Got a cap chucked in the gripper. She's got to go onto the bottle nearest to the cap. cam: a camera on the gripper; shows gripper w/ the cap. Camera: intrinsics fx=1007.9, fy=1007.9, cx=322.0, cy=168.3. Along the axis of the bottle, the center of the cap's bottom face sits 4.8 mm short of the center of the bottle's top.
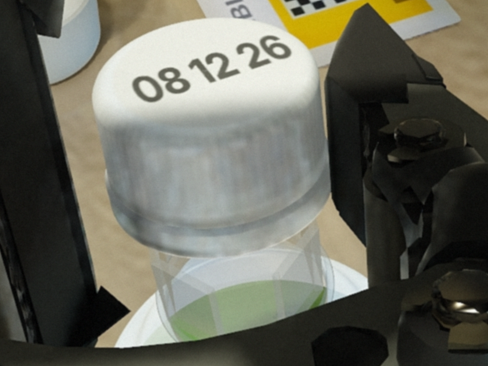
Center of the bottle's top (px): (229, 218)
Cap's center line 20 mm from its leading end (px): (205, 76)

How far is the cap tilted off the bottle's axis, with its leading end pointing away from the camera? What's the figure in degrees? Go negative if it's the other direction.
-11

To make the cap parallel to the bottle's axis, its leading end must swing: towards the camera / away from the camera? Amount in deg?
Away, 11 degrees

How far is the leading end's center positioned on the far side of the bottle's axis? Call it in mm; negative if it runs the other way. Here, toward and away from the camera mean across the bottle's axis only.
1.7

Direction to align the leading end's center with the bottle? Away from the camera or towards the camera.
Towards
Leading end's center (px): (223, 190)
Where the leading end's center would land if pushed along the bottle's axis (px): (227, 209)
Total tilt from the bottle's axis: 11 degrees
